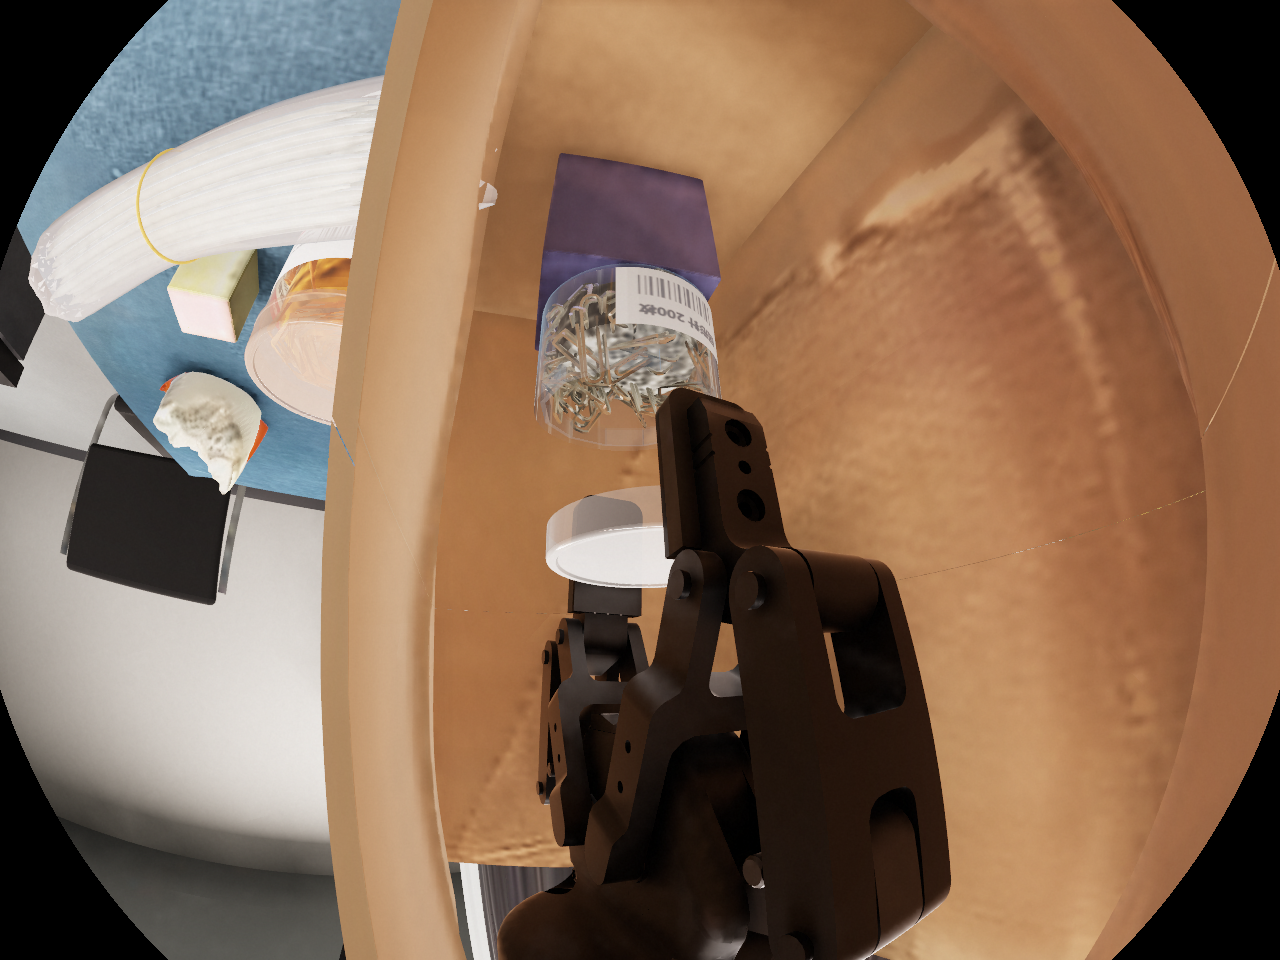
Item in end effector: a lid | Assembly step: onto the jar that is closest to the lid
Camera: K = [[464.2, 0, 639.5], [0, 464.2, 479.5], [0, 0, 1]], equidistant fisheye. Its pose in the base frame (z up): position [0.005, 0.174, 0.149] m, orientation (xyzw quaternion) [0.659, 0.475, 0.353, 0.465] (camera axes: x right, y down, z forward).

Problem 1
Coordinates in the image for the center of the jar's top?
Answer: (628, 413)

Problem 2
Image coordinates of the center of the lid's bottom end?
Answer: (656, 531)

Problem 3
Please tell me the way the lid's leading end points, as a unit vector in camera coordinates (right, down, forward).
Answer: [-0.04, -0.90, 0.43]

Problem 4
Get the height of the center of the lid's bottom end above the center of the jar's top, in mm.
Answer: 35

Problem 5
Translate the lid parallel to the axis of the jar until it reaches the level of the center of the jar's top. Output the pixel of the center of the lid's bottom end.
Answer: (652, 412)

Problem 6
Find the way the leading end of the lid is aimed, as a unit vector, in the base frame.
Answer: [0.11, -0.05, -0.99]

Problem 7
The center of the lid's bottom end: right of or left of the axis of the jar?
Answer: right

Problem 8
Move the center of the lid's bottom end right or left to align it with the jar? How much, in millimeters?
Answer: 7 mm left

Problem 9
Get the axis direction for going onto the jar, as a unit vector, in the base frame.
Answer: [0.00, 0.00, -1.00]

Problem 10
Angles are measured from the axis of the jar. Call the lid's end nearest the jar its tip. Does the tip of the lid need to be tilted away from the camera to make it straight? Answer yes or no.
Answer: no

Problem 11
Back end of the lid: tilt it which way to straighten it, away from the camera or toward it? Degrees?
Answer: Away from the camera, 7°

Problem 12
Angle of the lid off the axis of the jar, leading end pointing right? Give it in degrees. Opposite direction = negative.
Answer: -1

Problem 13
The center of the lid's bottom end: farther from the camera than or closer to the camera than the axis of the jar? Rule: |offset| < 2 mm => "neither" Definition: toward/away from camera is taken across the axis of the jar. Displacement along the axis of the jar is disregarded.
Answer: neither
